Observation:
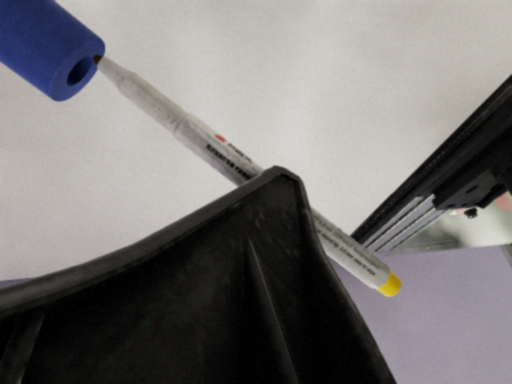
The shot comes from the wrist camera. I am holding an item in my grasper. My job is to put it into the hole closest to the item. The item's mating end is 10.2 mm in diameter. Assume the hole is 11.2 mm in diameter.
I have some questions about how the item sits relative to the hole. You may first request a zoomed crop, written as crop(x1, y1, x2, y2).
crop(20, 0, 210, 190)
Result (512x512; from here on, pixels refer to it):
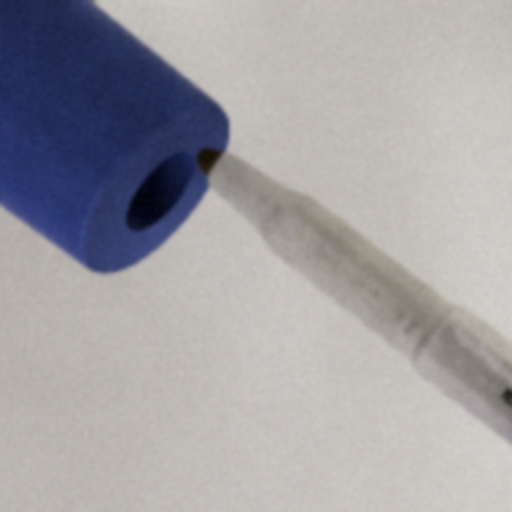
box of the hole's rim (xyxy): [126, 151, 194, 231]
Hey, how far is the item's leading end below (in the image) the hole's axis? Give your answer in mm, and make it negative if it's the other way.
-6.2
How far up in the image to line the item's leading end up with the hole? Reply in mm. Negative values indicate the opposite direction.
-6.2
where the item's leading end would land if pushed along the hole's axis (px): (181, 137)
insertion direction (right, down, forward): [-0.76, -0.59, -0.25]
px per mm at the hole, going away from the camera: 3.5
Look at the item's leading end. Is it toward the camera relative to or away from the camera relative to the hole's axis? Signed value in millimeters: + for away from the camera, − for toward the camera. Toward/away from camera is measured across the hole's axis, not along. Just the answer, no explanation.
-4.9
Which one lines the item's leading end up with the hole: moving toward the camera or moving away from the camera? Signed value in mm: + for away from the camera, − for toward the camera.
4.9
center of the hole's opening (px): (161, 192)
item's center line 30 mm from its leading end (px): (425, 327)
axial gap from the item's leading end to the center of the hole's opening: 2.4 mm
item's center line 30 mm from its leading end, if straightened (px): (424, 329)
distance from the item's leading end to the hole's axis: 7.9 mm
